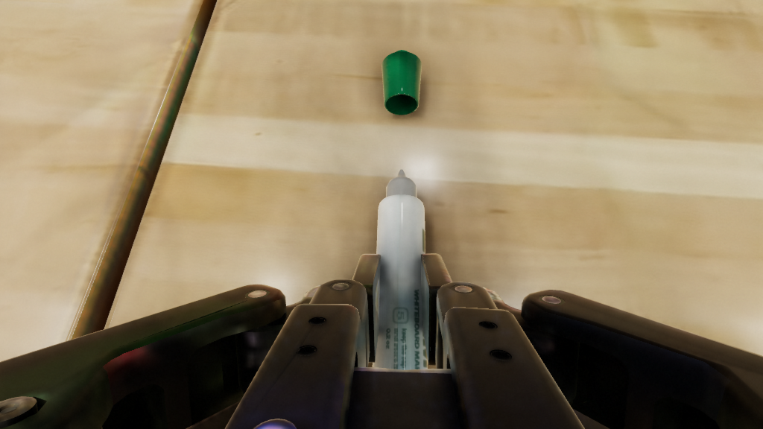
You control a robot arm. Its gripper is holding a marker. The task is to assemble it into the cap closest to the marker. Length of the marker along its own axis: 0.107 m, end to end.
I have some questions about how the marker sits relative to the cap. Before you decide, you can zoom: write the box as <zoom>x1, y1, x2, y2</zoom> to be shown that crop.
<zoom>280, 60, 550, 330</zoom>
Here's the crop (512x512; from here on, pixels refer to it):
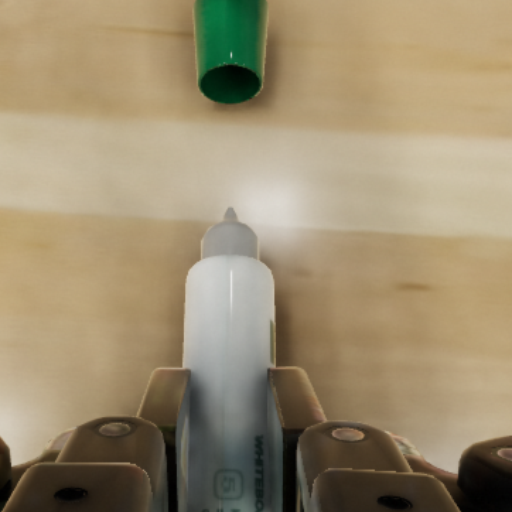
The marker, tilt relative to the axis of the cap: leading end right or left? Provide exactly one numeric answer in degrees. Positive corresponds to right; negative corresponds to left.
0
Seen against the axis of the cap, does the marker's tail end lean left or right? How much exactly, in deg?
0 deg
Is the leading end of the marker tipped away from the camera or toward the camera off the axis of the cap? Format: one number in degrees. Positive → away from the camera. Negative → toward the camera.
+3
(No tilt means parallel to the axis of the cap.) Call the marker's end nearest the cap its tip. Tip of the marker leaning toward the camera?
No
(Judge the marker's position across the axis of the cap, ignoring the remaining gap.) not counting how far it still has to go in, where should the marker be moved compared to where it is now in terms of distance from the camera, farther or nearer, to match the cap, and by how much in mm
farther, 2.0 mm
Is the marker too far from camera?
No
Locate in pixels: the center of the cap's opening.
(230, 84)
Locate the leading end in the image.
(230, 208)
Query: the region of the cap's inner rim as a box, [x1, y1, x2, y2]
[200, 65, 260, 102]
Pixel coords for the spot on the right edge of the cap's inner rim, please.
(260, 84)
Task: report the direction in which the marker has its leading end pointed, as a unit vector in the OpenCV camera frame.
[0.03, -0.91, 0.42]
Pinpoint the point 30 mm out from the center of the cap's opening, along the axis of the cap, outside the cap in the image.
(229, 199)
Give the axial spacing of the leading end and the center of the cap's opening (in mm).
33.3 mm
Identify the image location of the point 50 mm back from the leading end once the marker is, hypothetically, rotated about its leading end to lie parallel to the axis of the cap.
(228, 447)
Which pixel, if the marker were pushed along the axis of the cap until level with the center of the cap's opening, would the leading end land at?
(231, 79)
